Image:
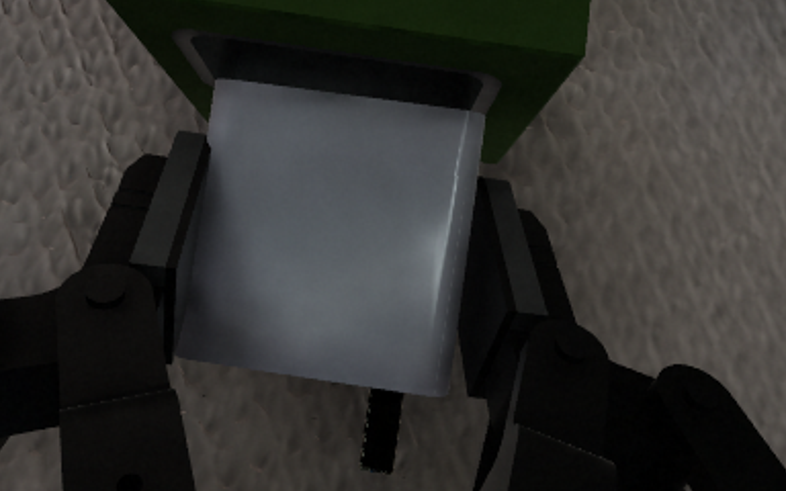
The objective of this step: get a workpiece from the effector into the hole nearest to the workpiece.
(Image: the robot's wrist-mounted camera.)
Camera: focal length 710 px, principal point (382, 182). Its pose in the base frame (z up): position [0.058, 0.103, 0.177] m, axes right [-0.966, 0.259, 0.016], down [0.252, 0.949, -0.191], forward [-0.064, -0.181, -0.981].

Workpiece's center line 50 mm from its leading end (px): (316, 365)
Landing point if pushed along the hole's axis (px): (357, 86)
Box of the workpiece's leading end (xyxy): [209, 76, 488, 131]
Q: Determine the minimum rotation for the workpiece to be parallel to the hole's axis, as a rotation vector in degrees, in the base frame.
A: [8, -3, -1]
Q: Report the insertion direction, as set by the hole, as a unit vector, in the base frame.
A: [-0.40, -0.92, 0.00]
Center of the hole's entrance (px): (339, 83)
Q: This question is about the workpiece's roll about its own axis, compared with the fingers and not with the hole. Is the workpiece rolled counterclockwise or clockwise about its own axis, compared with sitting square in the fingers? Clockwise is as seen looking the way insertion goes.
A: Counterclockwise
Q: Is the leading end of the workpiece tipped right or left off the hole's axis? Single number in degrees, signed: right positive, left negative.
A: -1
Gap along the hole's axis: 4 mm
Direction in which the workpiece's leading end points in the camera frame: [0.14, -0.99, 0.05]
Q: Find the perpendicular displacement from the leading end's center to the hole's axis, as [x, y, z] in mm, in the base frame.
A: [3.2, -1.4, 0.3]
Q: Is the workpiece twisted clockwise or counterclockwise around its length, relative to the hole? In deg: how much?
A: Counterclockwise, 2°
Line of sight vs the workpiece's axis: 82°
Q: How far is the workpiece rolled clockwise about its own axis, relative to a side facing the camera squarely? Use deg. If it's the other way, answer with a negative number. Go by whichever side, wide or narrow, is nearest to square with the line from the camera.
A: -6
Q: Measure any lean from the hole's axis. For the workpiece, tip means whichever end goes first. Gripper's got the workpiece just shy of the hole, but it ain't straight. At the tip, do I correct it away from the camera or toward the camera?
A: Away
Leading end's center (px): (353, 106)
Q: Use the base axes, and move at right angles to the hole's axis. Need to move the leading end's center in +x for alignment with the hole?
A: Yes
